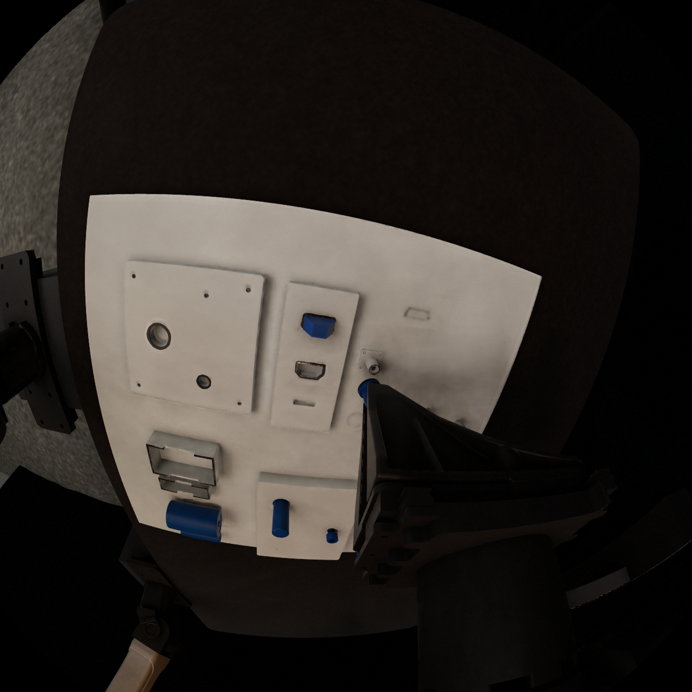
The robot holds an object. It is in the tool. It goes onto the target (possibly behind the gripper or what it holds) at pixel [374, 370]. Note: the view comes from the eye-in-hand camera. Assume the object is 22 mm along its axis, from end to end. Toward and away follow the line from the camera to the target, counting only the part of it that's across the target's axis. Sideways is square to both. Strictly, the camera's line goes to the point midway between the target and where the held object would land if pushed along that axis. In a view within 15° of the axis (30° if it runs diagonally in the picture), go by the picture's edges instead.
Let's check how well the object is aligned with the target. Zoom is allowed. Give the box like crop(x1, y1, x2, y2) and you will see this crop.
crop(310, 330, 410, 430)
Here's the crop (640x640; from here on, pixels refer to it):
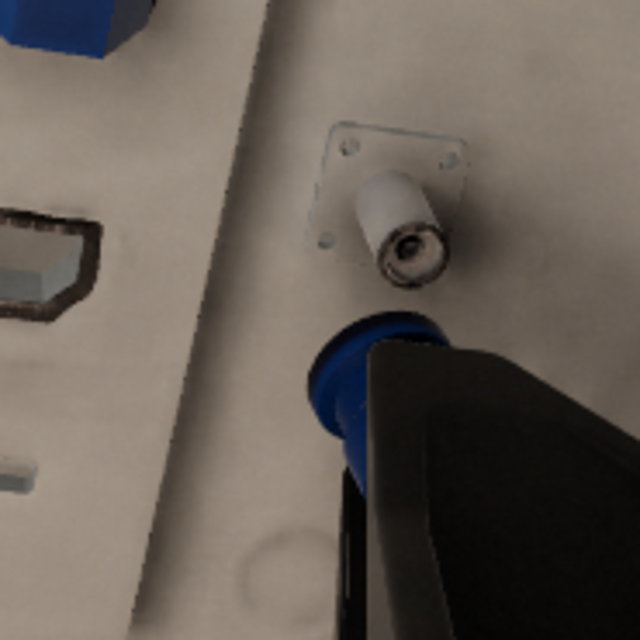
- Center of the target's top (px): (414, 257)
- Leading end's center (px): (376, 366)
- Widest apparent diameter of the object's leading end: 151 px
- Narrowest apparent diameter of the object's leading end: 103 px
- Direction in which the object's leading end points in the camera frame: [-0.30, -0.54, 0.79]
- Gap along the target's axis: 3.4 cm
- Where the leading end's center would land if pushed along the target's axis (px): (318, 214)
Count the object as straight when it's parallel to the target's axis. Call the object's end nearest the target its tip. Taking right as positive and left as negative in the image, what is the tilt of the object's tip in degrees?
-5°
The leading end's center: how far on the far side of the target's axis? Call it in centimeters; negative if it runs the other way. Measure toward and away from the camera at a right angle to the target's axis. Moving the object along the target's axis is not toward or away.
-1.0
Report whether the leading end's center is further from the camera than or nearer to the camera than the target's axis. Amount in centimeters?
1.0 cm nearer
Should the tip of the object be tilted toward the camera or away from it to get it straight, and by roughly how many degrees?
Away from the camera, 15°
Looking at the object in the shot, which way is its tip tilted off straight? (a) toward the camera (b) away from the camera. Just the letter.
a
